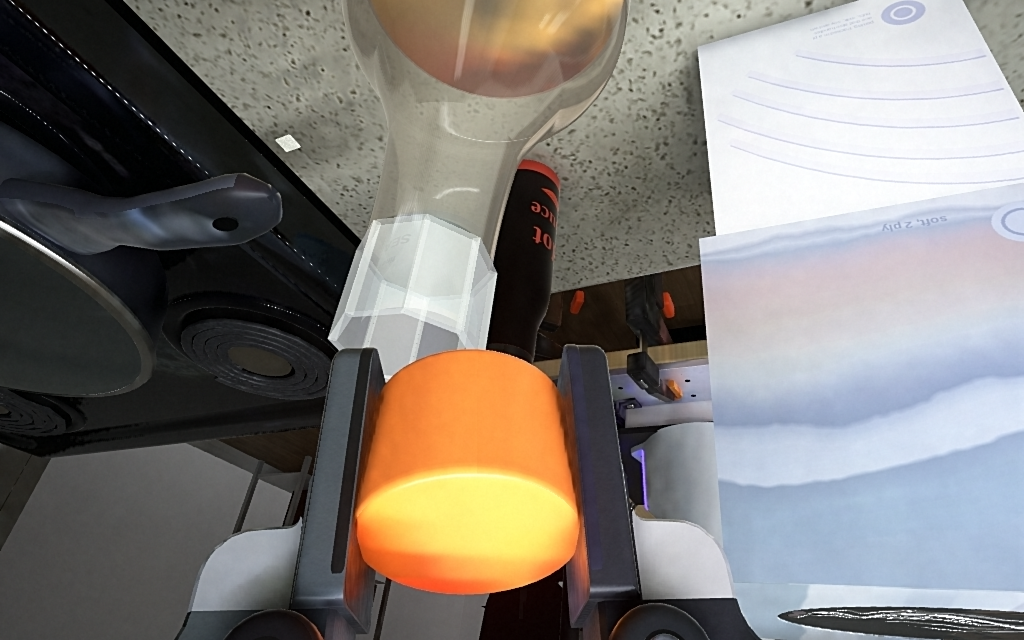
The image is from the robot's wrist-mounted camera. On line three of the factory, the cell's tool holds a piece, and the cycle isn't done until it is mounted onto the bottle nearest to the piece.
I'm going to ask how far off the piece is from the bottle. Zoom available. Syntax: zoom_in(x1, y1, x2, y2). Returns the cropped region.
zoom_in(240, 90, 790, 640)
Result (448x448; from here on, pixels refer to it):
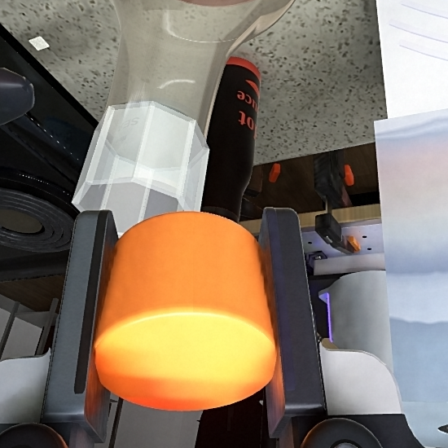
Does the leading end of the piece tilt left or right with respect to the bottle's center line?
Left
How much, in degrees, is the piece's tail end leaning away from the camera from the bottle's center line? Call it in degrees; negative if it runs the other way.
-18
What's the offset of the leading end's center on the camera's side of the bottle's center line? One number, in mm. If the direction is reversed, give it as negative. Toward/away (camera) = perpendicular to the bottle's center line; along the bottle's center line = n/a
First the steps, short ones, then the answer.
Leading end at (188,264), bottle at (135,212)
Gap along the axis ≈ 7.8 mm
Pushed straight on, it lands at (193,229)
Its miss has a component of 6.2 px farther from the camera
Scale that way ≈ 2.29 px/mm
Offset = 6.2 / 2.29 = 2.7 mm
=> -2.7
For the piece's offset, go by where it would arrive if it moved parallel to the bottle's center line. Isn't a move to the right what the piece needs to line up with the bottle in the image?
No
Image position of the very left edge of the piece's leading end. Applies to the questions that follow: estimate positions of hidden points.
(110,255)
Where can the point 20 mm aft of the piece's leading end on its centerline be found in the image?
(186,354)
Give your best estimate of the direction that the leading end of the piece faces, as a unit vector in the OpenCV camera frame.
[-0.04, -0.65, 0.76]
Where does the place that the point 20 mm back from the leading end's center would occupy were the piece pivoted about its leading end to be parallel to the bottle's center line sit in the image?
(171,366)
